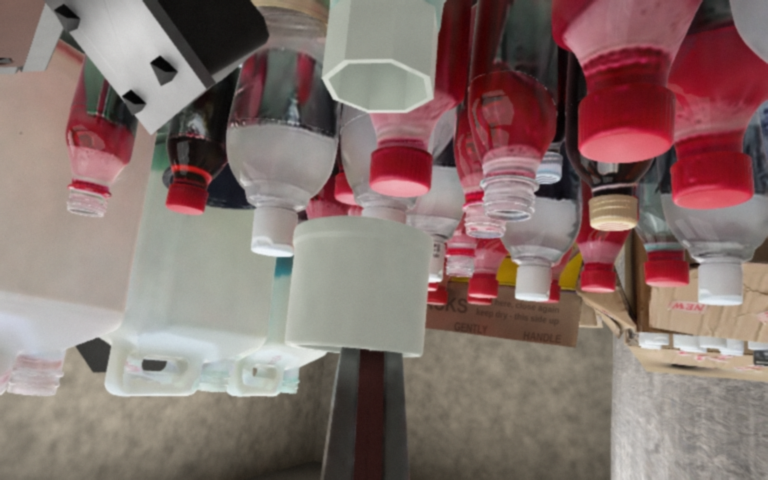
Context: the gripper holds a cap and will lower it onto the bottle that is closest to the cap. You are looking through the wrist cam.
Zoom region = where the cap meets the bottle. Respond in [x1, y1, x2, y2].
[170, 0, 580, 410]
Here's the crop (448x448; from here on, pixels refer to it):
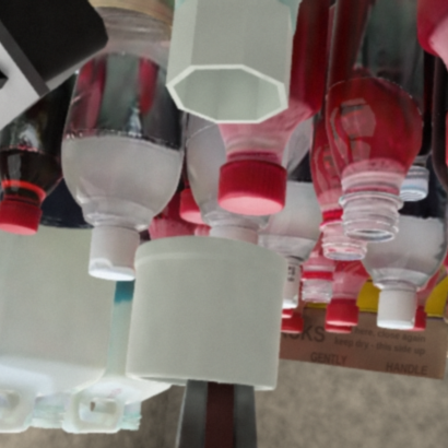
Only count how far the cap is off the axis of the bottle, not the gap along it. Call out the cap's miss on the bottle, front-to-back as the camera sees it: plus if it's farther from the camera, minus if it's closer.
+6.3 mm
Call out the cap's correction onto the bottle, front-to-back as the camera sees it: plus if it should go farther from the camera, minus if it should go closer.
-6.3 mm
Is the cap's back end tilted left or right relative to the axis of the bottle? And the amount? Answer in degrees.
0 degrees
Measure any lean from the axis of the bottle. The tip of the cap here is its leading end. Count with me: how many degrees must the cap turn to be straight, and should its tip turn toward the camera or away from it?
3 degrees, toward the camera.
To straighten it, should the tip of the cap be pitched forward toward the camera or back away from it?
The tip should be pitched forward toward the camera.
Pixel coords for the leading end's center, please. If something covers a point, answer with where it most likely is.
(212, 255)
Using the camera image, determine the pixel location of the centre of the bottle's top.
(227, 96)
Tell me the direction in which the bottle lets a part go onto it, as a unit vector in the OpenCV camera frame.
[0.09, -0.97, 0.21]
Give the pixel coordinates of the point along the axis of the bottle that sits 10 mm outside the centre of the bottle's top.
(223, 141)
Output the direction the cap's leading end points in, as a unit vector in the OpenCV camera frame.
[0.08, -0.96, 0.26]
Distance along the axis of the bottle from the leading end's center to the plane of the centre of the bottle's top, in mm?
32.3 mm
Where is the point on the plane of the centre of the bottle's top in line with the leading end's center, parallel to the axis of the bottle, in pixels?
(226, 110)
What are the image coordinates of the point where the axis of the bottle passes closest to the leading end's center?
(213, 248)
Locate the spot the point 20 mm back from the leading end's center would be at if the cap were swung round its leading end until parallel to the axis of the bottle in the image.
(203, 353)
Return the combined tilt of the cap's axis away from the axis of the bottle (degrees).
3 degrees
